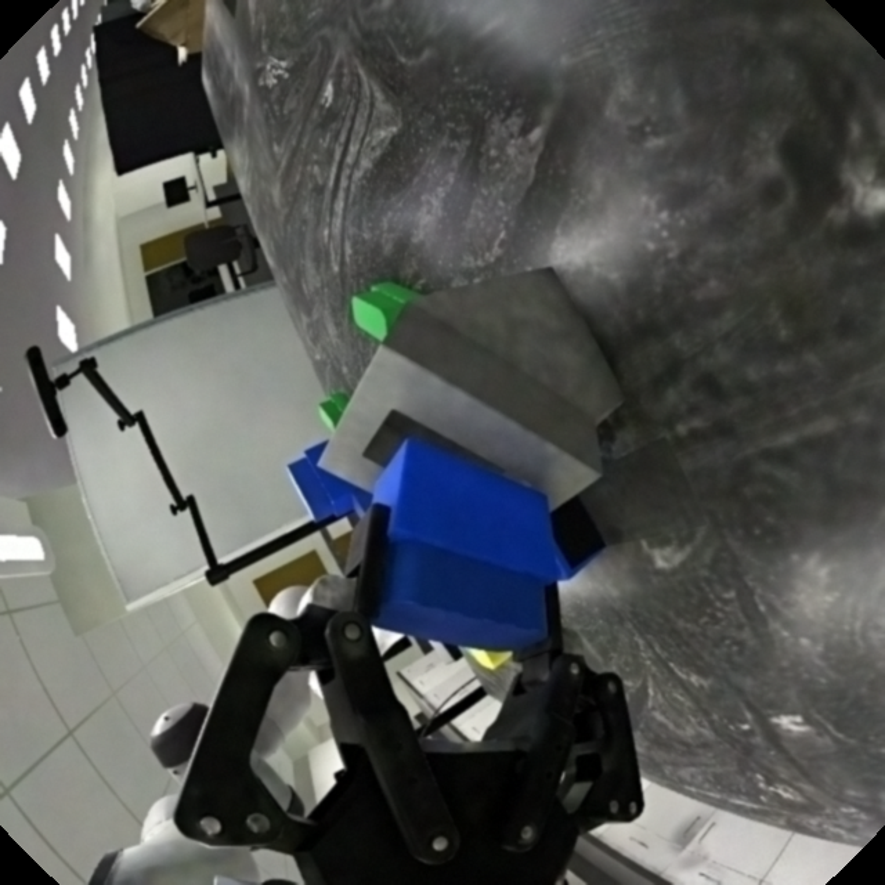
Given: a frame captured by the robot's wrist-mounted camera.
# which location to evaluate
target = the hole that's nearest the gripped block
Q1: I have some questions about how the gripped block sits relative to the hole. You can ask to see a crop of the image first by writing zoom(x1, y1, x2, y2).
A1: zoom(180, 290, 590, 700)
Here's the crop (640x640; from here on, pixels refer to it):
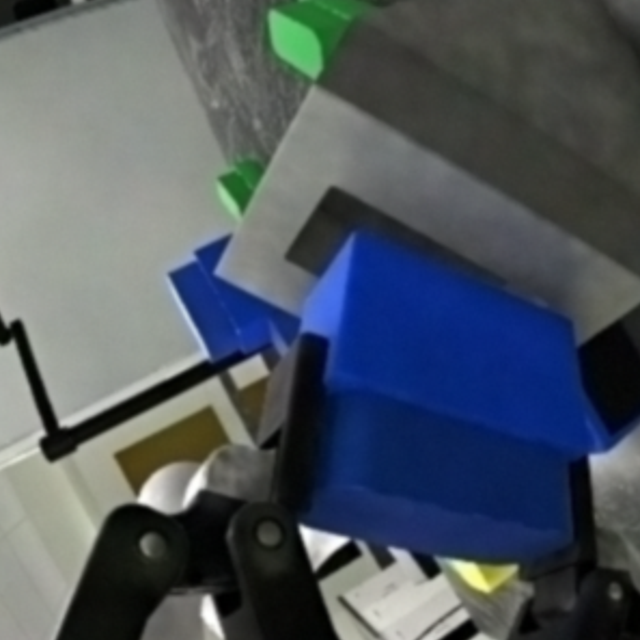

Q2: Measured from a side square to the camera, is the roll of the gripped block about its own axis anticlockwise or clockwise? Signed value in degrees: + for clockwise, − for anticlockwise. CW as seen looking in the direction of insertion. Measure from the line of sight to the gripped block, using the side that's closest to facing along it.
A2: 31

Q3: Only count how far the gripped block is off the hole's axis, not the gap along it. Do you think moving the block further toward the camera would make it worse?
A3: No

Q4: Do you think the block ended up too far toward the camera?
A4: No

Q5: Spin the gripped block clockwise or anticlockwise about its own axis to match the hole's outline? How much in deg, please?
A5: Clockwise, 1°

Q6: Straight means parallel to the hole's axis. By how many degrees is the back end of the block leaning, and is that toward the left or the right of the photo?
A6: 7°, toward the right.

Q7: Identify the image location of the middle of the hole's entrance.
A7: (414, 281)

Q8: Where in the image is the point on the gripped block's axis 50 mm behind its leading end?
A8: (436, 497)

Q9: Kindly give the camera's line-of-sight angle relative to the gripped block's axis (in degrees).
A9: 51°

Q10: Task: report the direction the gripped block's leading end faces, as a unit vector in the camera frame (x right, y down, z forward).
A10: [0.05, -0.70, 0.71]

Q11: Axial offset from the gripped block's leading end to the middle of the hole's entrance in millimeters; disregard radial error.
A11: 6.8 mm

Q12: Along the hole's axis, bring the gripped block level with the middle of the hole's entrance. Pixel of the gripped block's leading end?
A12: (444, 292)
